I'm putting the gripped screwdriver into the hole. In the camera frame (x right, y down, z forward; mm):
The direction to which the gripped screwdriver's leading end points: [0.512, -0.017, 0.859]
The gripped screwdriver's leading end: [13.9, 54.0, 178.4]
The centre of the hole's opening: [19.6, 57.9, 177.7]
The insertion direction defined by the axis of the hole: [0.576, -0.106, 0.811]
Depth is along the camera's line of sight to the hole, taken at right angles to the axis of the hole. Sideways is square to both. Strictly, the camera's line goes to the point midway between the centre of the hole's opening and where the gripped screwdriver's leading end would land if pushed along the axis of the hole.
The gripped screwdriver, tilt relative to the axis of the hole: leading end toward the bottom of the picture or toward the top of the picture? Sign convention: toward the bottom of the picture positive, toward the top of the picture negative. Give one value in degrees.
1
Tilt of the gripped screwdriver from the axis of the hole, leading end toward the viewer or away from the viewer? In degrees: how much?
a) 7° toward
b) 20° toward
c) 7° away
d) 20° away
c
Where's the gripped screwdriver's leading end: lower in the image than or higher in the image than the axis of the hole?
Higher
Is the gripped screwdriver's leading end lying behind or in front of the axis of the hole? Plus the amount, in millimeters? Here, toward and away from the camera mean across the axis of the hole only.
Behind, 1.4 mm
